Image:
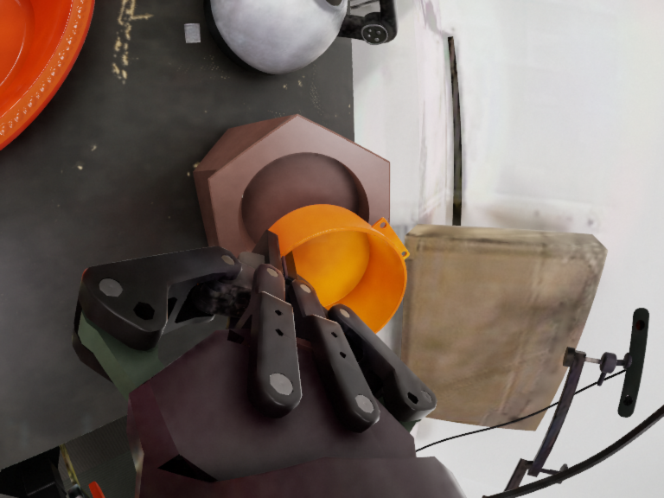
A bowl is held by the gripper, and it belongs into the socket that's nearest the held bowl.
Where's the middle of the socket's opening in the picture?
(304, 219)
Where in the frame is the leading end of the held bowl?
(314, 261)
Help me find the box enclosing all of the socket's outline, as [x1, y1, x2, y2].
[238, 152, 369, 278]
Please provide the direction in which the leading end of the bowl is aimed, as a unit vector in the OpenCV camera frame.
[-0.31, -0.46, 0.83]
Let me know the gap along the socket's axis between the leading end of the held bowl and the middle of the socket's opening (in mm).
13.6
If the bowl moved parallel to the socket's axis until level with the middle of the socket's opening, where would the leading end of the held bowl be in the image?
(311, 252)
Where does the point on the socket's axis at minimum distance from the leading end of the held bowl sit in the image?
(307, 226)
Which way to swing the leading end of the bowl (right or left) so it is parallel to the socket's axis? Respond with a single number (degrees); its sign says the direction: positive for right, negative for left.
6
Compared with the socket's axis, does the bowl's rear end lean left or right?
Right
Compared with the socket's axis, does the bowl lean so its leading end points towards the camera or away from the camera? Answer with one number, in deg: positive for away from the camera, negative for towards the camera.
-7
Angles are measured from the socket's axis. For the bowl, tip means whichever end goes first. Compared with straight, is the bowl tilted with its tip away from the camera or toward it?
It's tilted with its tip toward the camera.
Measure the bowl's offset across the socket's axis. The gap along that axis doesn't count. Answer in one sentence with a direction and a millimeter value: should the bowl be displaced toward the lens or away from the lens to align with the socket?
It should be displaced 24.0 mm toward the lens.
